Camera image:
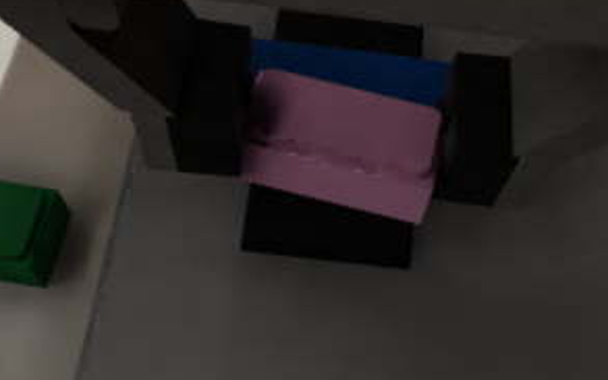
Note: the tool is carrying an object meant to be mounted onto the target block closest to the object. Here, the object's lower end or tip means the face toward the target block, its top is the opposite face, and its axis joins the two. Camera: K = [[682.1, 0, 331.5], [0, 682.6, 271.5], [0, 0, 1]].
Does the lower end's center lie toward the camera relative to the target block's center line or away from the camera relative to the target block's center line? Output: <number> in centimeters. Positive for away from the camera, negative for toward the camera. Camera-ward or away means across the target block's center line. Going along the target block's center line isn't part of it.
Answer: -2.14

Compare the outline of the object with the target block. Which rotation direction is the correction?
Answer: Counterclockwise
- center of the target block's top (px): (346, 77)
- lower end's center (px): (337, 164)

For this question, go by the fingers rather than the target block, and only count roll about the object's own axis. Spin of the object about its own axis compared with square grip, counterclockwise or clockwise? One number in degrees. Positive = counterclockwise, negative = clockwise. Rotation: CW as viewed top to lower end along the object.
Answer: -10

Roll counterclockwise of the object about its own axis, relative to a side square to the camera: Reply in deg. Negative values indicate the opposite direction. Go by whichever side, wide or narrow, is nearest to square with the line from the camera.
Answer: -7
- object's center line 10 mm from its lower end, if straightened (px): (342, 131)
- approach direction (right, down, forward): [-0.07, 0.38, 0.92]
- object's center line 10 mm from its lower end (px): (343, 124)
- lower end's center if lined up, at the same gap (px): (348, 63)

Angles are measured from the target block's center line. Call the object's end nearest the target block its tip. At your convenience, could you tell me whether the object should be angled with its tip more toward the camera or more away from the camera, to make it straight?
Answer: Away
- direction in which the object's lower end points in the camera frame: [-0.09, 0.49, 0.87]
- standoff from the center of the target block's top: 0.40 cm
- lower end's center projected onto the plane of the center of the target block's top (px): (335, 176)
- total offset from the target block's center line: 2.14 cm
